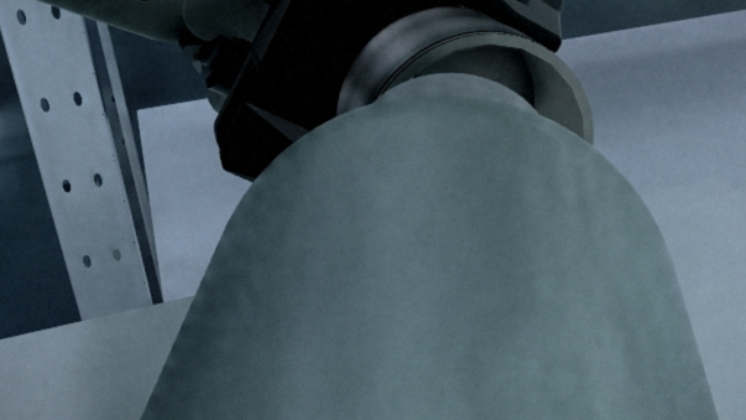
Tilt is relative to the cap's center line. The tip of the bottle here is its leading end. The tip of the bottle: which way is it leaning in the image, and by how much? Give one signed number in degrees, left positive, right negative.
-18.8°

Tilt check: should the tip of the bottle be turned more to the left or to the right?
left

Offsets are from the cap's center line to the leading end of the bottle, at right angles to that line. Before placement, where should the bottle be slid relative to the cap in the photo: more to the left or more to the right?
It should be slid more to the right.

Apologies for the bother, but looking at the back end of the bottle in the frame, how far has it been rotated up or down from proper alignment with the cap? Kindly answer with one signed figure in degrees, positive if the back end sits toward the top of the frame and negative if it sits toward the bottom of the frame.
-7.2°

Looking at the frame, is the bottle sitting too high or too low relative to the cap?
Too high

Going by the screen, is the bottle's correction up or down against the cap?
The correction is down on the screen.

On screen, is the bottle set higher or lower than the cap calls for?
higher
